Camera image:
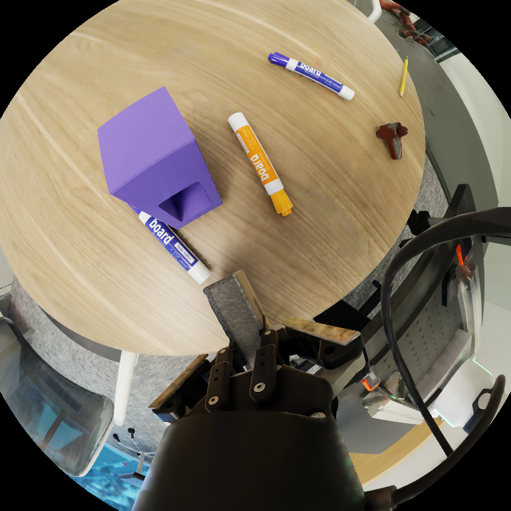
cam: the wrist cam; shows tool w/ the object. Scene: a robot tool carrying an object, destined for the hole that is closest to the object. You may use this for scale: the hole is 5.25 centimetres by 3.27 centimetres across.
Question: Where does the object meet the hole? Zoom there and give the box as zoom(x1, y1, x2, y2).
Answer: zoom(60, 110, 330, 380)
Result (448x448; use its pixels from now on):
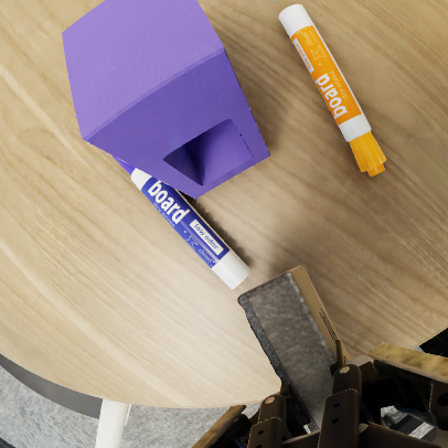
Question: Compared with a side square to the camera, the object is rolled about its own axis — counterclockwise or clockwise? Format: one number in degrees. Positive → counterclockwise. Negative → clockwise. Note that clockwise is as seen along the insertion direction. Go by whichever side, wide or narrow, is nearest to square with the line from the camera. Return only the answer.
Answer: 13
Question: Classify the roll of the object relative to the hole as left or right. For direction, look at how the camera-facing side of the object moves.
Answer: left
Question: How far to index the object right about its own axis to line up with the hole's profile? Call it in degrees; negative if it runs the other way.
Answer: 5
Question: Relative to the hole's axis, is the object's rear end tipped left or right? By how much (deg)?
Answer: 3 degrees left
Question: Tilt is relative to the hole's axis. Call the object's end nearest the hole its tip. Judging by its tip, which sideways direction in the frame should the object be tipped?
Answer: Left
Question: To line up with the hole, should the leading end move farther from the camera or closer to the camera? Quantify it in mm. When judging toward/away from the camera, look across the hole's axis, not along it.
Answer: 34.6 mm closer
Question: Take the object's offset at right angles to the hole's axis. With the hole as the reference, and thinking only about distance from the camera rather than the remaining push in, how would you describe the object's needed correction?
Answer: Closer to the camera
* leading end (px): [272, 278]
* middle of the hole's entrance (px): [214, 157]
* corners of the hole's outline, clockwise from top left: [160, 159], [230, 116], [254, 156], [202, 187]
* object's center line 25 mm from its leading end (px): [293, 319]
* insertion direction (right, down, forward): [-0.49, -0.87, 0.04]
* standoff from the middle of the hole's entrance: 61.4 mm
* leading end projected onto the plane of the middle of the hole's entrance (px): [221, 181]
